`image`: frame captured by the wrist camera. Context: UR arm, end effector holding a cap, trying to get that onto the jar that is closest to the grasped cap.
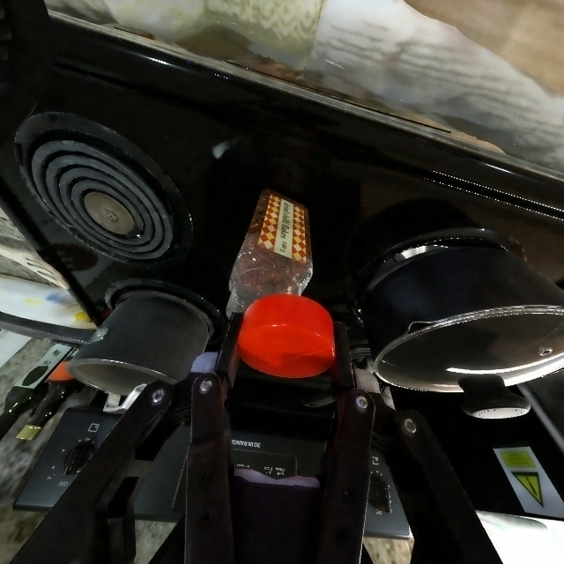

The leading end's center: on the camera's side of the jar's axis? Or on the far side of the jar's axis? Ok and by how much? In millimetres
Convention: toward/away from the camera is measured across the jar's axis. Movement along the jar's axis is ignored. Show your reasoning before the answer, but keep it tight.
Leading end at [287, 324], jar at [262, 317]
Gap along the axis ≈ 7.1 mm
Pushed straight on, it lands at [288, 315]
Its miss has a component of 4.9 px towards the camera
Scale that way ≈ 0.87 px/mm
Offset = 4.9 / 0.87 = 5.6 mm
Final answer: Camera's side, 5.6 mm

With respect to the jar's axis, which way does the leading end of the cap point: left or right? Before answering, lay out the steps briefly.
Leading end at [287, 324]
20 mm back along its center line: [284, 353]
If it were straight, that would be at [285, 354]
The difference has a component of 1.2 px left
At about 1.77 px/mm, that's 1.2 / 1.77 = 0.7 mm
Its tail end leans asin(0.7 / 20) = 2° that way, so its leading end points right
Final answer: Right

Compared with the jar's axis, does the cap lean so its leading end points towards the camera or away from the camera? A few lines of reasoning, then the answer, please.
If it were straight, the cap would be seen about 57° from end-on
It's seen about 53° from end-on
Its tail end leans 57 - 53 = 4° towards the camera, so its leading end points away from the camera
Final answer: Away

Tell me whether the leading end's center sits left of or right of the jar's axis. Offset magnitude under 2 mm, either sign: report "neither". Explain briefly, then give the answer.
Leading end at [287, 324], jar at [262, 317]
Gap along the axis ≈ 7.1 mm
Pushed straight on, it lands at [288, 315]
Its miss has a component of 25.2 px right
Scale that way ≈ 1.48 px/mm
Offset = 25.2 / 1.48 = 17.0 mm
Final answer: Right

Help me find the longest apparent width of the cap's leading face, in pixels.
88 px

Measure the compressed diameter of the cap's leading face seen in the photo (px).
55 px

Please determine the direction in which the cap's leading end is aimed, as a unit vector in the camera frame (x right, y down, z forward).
[0.10, -0.65, 0.75]

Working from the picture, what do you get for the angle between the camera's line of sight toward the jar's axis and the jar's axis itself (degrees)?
56°
